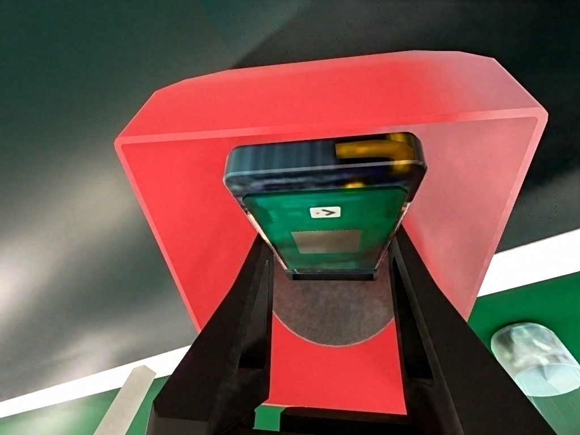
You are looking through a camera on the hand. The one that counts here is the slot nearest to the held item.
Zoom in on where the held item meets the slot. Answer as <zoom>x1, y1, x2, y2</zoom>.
<zoom>180, 90, 430, 340</zoom>
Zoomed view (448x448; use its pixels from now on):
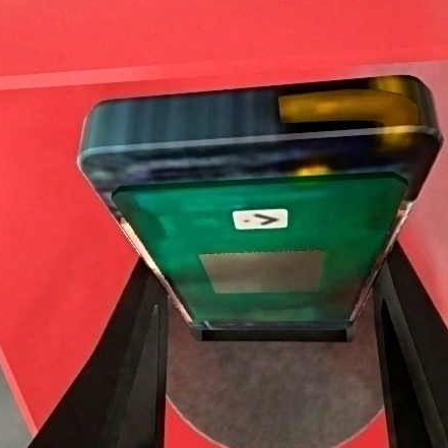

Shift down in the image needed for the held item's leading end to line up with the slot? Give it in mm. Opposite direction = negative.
-0.6

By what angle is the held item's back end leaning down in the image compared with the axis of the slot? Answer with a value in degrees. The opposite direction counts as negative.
-3

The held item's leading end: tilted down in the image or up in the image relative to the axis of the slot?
down
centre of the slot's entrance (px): (270, 317)
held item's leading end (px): (269, 315)
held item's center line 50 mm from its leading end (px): (263, 263)
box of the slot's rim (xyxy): [189, 293, 357, 342]
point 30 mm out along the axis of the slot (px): (268, 296)
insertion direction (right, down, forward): [0.17, 0.38, 0.91]
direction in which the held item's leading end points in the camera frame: [0.16, 0.43, 0.89]
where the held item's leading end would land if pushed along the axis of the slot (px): (270, 318)
